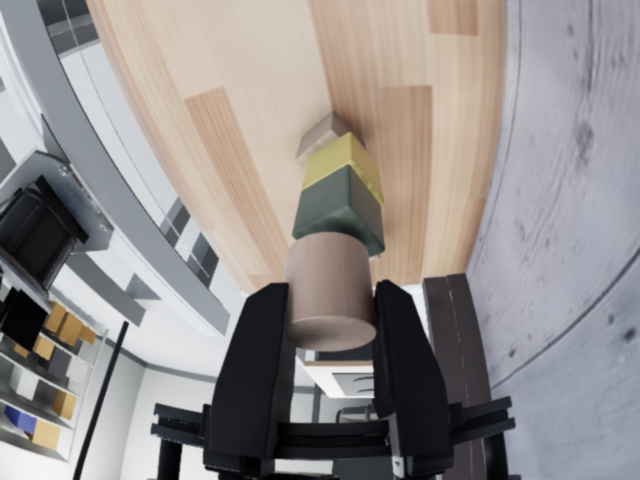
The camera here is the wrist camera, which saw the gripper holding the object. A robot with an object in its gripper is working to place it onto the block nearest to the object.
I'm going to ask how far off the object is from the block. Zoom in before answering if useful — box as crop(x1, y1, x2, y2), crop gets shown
crop(240, 150, 450, 360)
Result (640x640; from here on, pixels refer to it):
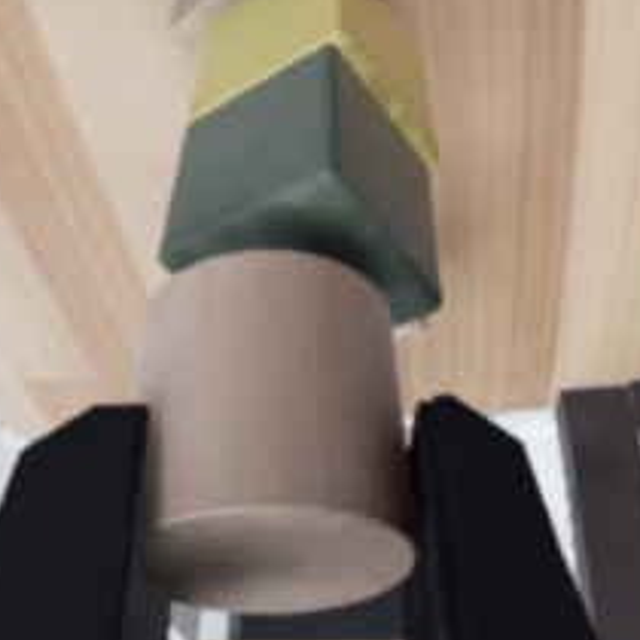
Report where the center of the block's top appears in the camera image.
(303, 289)
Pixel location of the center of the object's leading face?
(266, 333)
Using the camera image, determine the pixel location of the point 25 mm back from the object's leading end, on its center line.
(269, 537)
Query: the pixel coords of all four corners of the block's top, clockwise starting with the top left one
(150, 263), (332, 173), (449, 313), (281, 377)
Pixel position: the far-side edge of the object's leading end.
(264, 400)
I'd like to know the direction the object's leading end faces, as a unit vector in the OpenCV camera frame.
[0.00, -0.76, 0.65]
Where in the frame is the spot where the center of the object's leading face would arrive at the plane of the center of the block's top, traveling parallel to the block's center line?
(270, 268)
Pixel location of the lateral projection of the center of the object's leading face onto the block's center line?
(301, 353)
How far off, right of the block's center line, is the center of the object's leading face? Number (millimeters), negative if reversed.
-4.2
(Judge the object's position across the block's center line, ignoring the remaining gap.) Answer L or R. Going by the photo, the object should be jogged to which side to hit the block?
R
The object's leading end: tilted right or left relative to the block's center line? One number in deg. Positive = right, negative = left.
-4.1
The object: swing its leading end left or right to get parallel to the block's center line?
Right
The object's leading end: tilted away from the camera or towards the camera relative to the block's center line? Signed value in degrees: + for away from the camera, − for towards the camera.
-1.2
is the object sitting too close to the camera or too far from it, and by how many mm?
too close to the camera, 3.5 mm
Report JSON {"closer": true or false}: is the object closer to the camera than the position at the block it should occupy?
{"closer": true}
